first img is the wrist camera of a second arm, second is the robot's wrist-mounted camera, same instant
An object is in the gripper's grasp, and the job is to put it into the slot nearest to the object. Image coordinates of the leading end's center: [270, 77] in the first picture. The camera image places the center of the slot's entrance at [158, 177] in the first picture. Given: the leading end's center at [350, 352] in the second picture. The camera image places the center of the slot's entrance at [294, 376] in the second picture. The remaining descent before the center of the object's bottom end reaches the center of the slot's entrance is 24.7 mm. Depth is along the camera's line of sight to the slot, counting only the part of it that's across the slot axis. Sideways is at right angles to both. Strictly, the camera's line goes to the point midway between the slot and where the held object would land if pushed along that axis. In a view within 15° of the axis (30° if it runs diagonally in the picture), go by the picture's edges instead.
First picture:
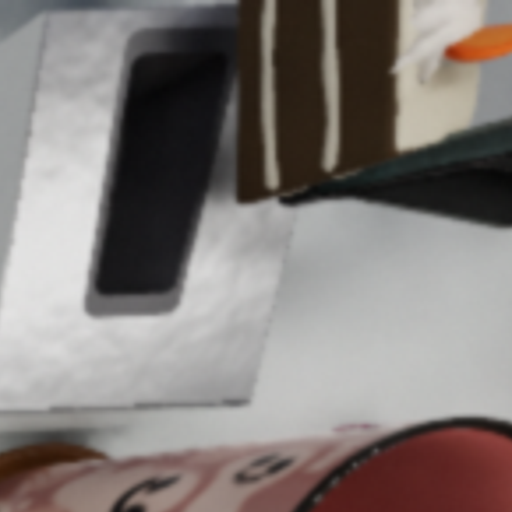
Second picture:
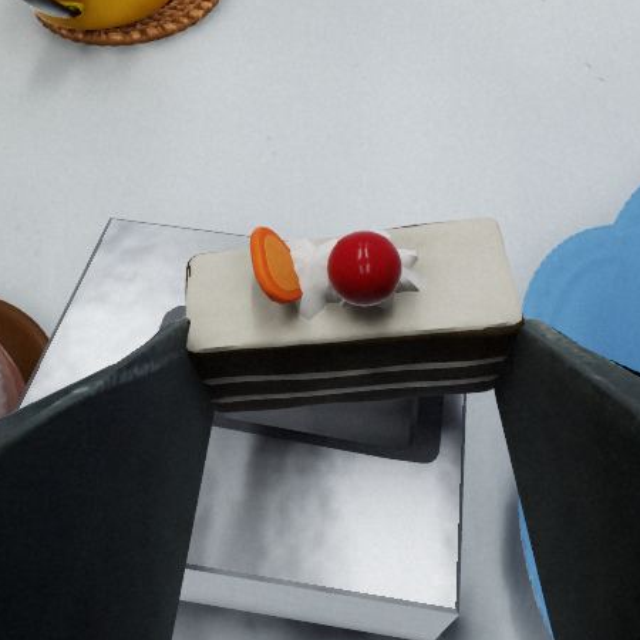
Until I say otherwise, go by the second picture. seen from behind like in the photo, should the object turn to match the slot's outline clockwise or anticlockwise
clockwise

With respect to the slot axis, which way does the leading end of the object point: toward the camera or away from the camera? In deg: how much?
4° away

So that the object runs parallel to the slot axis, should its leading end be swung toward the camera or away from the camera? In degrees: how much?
4° toward

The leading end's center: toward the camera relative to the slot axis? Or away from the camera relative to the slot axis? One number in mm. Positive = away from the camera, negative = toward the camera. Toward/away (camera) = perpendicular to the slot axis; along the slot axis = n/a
-6.3

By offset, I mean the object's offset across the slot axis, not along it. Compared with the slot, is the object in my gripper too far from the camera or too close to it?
It's too close to the camera.

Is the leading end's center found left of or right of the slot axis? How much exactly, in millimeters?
14.5 mm right

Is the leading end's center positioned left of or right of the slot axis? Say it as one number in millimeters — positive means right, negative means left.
14.5

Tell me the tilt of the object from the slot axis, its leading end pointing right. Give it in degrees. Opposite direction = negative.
1
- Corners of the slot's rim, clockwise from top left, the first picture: [133, 54], [231, 50], [179, 292], [88, 296]
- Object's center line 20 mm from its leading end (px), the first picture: [365, 34]
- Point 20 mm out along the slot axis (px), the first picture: [228, 147]
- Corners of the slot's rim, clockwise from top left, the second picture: [189, 309], [423, 342], [414, 450], [153, 411]
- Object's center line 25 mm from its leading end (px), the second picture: [350, 306]
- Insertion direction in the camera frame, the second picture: [-0.03, 0.64, 0.76]
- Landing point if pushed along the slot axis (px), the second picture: [348, 395]
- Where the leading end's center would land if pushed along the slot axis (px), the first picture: [178, 121]

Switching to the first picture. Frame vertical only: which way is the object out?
Toward the top

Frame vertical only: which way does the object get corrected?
Toward the bottom
